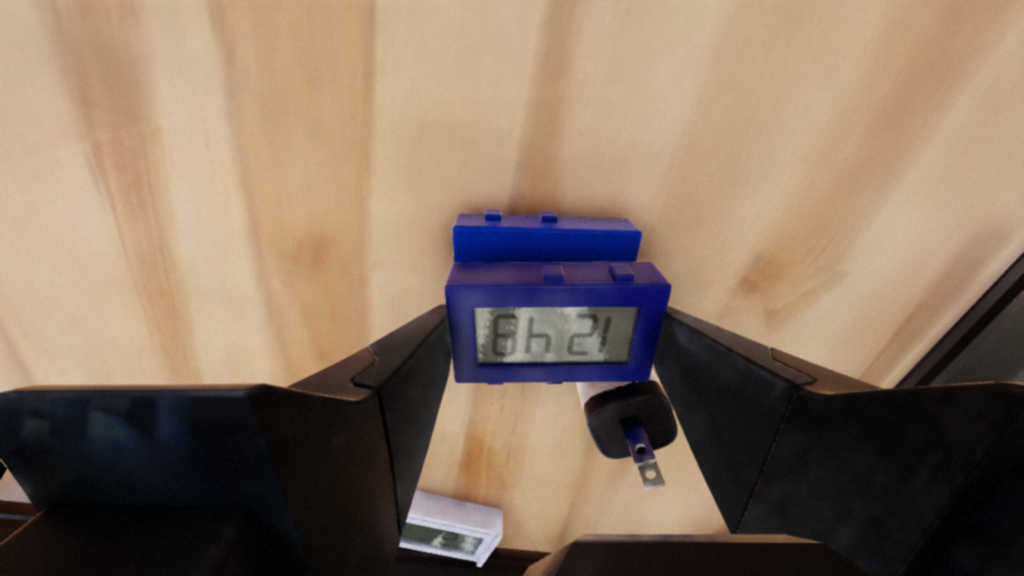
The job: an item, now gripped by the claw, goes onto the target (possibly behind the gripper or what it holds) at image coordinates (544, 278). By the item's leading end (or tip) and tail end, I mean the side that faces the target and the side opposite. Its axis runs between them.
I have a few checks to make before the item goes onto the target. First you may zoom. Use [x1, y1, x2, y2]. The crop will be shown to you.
[410, 120, 810, 520]
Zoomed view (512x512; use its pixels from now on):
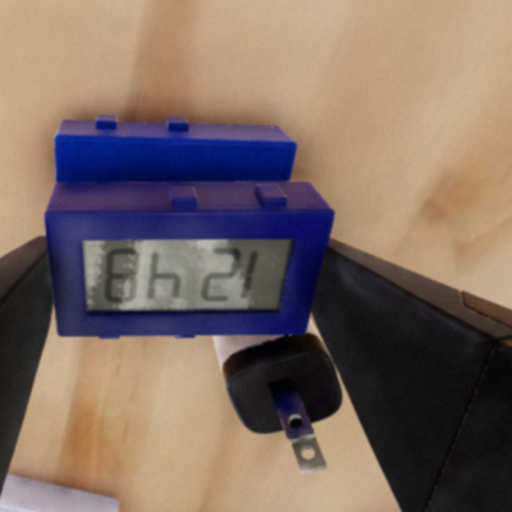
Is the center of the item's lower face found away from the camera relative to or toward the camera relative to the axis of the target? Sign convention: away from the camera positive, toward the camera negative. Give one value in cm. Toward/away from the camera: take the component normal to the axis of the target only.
0.67
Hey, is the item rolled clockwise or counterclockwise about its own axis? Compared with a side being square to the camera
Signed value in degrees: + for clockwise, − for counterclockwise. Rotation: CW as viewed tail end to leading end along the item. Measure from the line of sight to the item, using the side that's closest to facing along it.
12
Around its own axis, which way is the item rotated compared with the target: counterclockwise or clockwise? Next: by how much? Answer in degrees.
counterclockwise, 2°
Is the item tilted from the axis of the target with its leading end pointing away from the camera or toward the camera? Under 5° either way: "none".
none
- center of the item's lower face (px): (178, 242)
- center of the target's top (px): (171, 203)
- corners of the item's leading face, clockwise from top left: (53, 181), (311, 179), (286, 295), (64, 297)
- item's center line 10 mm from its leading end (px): (183, 266)
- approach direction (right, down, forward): [-0.01, -0.47, 0.88]
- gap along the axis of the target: 0.85 cm
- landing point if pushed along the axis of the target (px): (175, 225)
